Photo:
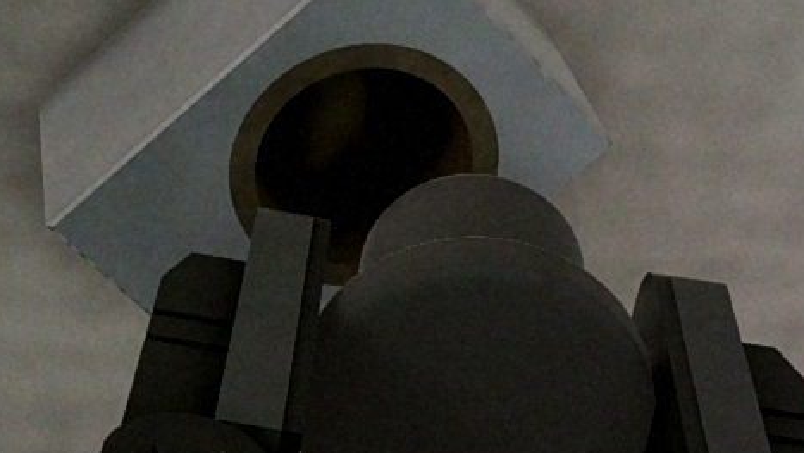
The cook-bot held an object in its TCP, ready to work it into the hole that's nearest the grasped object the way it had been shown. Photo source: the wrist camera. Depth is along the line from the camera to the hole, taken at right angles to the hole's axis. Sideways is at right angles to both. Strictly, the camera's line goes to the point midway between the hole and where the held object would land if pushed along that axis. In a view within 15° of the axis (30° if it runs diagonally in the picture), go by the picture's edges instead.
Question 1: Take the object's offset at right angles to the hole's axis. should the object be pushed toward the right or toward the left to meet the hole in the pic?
toward the left
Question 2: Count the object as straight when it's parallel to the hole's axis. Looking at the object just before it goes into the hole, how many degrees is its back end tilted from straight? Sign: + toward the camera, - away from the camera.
+5°
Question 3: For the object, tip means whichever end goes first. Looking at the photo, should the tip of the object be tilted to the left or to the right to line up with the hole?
To the left.
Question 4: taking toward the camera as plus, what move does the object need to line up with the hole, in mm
+2.8 mm
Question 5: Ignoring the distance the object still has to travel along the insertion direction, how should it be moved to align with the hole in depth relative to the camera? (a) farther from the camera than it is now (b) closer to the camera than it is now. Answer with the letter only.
b
